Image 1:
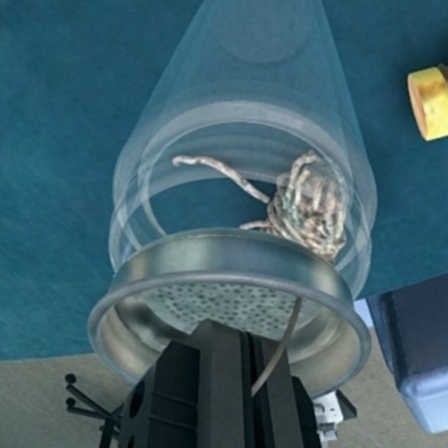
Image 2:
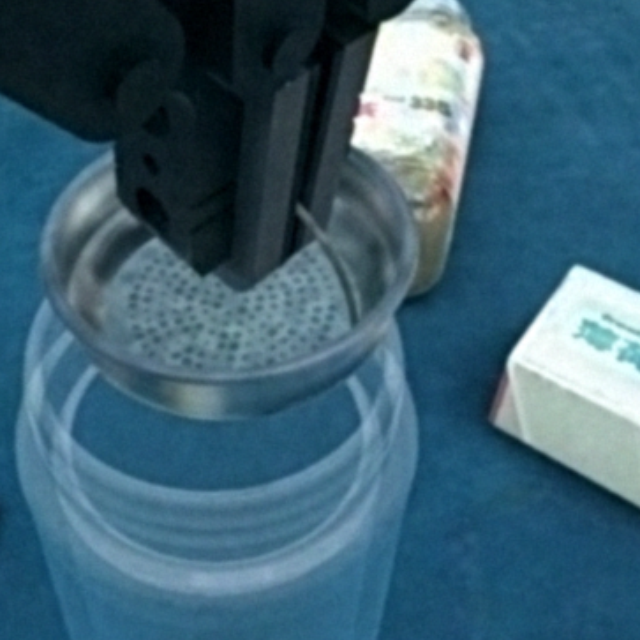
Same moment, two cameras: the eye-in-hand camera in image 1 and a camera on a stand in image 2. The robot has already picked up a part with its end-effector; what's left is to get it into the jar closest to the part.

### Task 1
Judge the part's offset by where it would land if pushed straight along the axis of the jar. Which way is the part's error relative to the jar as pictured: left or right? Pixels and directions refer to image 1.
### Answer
Left
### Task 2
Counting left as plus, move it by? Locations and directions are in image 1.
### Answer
-0.7 mm
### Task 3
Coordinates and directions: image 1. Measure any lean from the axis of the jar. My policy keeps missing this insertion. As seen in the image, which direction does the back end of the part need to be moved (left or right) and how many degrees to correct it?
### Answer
Left, 2 degrees
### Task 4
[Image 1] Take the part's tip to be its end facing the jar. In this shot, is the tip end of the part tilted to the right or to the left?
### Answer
It's tilted to the left.
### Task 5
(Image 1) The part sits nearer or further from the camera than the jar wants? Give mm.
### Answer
Nearer, 3.0 mm.
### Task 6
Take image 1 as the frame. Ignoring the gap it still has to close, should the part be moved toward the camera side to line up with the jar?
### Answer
No
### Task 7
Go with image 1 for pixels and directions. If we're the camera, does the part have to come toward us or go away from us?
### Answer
away from us
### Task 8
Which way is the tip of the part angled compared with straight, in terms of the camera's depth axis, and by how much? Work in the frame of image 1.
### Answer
Toward the camera, 2°
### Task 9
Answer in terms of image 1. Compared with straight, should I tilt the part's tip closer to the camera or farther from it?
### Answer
Farther from the camera.
